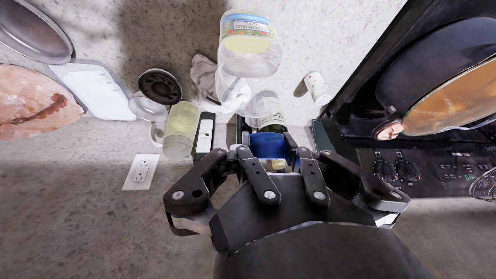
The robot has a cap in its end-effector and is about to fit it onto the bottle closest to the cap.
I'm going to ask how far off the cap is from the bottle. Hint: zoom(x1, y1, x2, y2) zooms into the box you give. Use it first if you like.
zoom(200, 100, 300, 200)
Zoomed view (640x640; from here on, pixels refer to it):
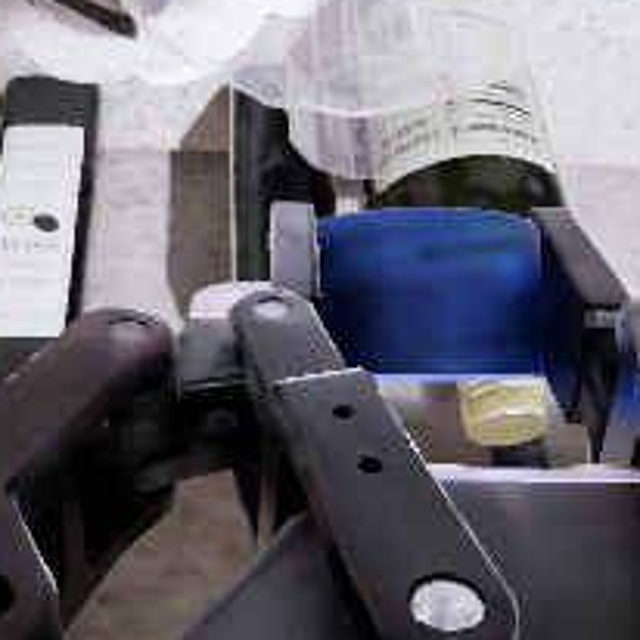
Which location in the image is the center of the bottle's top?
(380, 122)
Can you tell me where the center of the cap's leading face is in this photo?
(418, 230)
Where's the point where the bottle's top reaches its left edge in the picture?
(288, 136)
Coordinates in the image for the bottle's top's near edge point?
(370, 55)
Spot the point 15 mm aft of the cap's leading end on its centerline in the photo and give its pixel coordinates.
(419, 314)
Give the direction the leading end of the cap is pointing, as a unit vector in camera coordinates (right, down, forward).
[0.01, -0.99, 0.16]
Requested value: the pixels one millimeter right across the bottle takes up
5.2
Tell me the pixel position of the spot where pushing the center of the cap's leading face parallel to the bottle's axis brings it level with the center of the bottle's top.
(400, 116)
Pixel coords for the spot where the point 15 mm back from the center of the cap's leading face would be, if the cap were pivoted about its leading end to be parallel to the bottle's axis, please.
(429, 302)
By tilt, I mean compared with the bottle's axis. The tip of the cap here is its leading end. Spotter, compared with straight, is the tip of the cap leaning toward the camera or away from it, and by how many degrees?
Toward the camera, 24°
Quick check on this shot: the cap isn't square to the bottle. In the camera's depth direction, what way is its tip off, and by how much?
Toward the camera, 24°
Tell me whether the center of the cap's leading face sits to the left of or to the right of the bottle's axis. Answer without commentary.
right
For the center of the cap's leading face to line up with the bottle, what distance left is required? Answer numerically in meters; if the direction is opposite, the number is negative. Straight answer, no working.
0.0039
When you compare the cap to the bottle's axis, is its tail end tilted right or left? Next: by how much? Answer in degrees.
8° left
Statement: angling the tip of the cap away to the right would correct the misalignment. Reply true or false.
false
